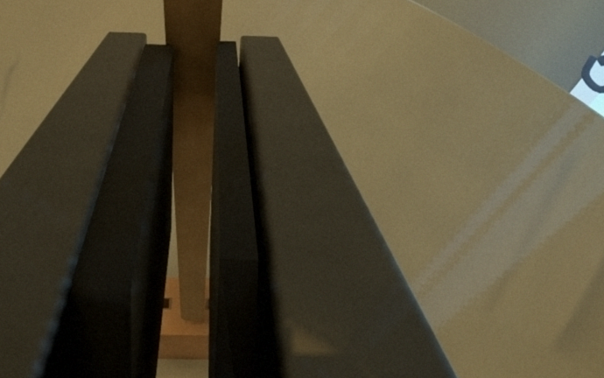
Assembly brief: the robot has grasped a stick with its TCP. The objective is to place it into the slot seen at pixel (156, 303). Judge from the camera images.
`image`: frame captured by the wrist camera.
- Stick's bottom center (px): [192, 318]
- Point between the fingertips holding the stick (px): [190, 139]
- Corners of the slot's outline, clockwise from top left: [143, 298], [169, 298], [168, 308], [142, 308]
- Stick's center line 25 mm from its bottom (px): [192, 292]
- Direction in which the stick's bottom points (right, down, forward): [-0.03, 0.54, 0.84]
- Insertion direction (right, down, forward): [-0.02, 0.56, 0.83]
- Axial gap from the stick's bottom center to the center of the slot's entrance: 3 mm
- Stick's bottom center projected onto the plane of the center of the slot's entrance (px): [192, 321]
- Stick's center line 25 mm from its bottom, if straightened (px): [191, 289]
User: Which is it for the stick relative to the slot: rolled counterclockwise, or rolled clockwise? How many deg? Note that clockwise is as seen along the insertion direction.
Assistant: Clockwise, 2.3°
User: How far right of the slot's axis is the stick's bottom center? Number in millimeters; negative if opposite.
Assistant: 10
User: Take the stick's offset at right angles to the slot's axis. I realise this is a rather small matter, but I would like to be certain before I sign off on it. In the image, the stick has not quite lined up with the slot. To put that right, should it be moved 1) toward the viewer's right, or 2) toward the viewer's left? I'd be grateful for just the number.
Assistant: 2
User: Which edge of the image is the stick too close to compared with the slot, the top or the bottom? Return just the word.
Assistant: bottom
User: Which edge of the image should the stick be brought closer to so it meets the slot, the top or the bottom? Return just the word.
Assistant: top
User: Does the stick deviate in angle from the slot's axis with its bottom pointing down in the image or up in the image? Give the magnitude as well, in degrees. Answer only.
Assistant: Up, 1.2°
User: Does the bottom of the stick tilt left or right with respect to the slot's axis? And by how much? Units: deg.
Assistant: Left, 0.6°
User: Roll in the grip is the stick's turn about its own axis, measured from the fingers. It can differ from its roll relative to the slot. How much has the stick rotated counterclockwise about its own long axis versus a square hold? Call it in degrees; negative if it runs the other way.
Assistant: -1.8
